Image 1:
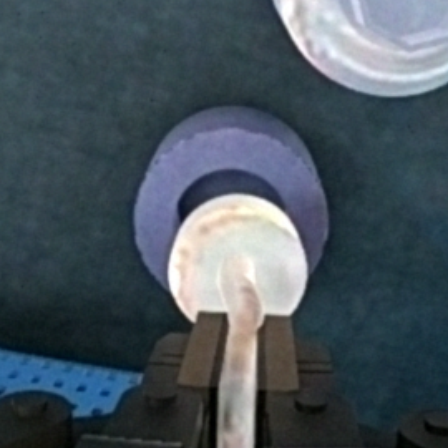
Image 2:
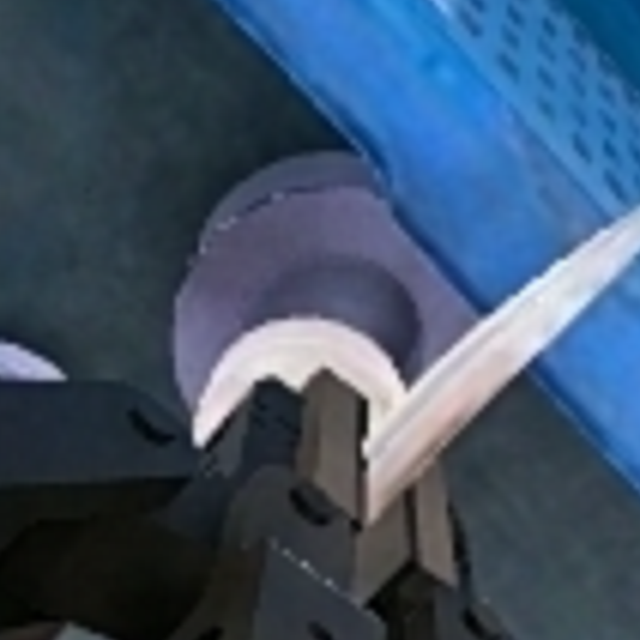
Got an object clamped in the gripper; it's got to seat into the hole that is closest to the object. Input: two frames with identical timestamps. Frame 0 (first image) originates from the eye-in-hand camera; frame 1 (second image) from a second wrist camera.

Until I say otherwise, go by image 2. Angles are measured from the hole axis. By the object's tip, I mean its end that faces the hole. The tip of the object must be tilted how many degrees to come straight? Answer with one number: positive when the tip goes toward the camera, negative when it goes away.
-4°
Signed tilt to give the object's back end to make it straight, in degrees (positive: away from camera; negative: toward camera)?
-4°
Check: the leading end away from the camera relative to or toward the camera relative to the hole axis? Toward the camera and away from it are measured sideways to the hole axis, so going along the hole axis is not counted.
away
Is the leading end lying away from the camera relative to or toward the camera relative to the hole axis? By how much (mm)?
away, 1.1 mm
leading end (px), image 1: [237, 255]
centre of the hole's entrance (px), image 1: [230, 224]
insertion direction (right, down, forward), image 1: [-0.05, -0.29, 0.95]
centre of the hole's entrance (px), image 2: [330, 344]
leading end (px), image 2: [307, 409]
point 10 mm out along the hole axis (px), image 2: [330, 361]
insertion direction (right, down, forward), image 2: [-0.04, -0.34, 0.94]
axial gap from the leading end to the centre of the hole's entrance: 31.7 mm
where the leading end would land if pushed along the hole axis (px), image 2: [310, 350]
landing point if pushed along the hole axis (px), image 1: [238, 215]
